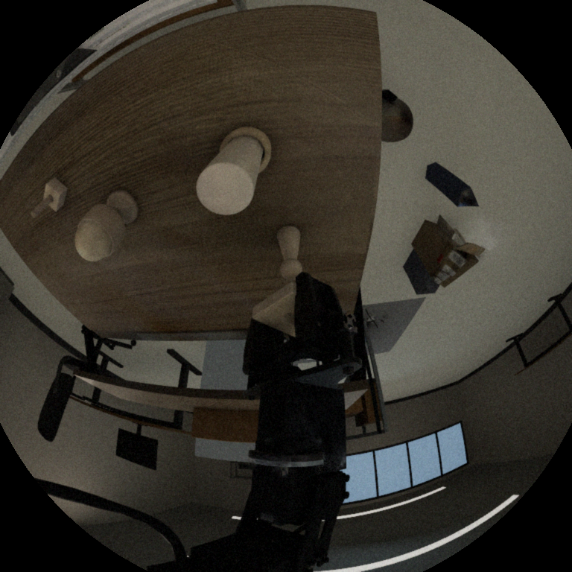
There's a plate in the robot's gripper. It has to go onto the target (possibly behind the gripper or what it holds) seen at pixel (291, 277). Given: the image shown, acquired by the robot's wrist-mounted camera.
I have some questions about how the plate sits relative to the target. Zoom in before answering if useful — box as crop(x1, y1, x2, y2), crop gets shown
crop(220, 230, 350, 360)
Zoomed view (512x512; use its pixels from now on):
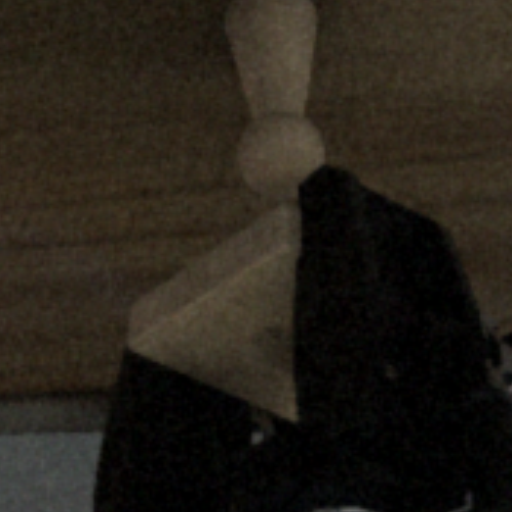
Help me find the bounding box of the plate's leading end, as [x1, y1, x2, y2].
[128, 194, 460, 384]
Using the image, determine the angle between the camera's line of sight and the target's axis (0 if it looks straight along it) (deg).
47 deg
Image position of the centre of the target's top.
(283, 186)
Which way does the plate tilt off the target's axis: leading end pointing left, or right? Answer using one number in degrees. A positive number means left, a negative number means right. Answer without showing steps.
-3
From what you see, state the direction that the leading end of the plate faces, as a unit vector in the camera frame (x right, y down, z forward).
[0.02, -0.77, 0.63]
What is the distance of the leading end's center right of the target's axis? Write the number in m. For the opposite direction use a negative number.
0.0005
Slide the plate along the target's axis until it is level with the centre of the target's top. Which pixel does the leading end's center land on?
(284, 165)
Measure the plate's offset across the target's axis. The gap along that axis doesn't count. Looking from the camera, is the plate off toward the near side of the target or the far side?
Near side
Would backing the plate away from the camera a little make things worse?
No
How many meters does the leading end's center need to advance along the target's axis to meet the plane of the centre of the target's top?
0.0364 m
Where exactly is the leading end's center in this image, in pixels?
(294, 304)
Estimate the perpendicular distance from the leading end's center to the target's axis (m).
0.0066 m
